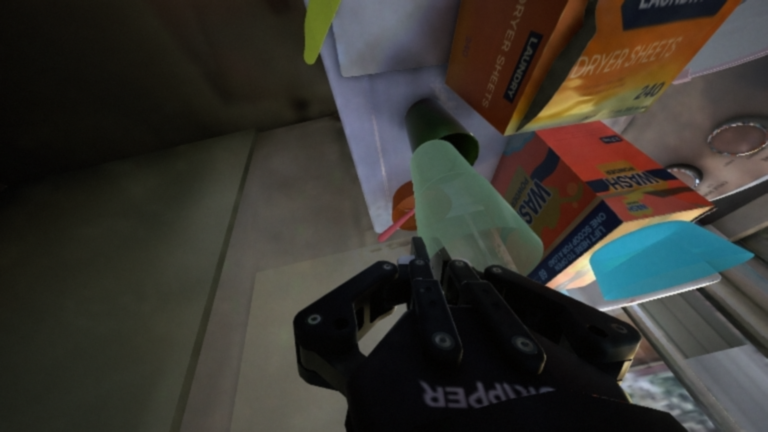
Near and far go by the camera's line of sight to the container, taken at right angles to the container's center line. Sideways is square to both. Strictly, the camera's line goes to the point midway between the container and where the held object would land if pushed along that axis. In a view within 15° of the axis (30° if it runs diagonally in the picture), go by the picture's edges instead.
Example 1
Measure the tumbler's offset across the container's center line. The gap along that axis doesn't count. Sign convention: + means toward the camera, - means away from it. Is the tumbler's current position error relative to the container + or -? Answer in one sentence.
The error is +.
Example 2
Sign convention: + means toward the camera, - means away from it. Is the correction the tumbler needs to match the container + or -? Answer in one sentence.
The correction is -.
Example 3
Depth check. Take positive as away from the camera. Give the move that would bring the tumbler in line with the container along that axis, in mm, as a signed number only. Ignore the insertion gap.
+19.7
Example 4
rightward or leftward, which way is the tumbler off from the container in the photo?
leftward
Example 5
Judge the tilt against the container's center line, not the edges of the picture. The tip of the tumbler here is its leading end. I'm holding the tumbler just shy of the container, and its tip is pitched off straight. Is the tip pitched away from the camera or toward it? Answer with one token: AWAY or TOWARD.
AWAY
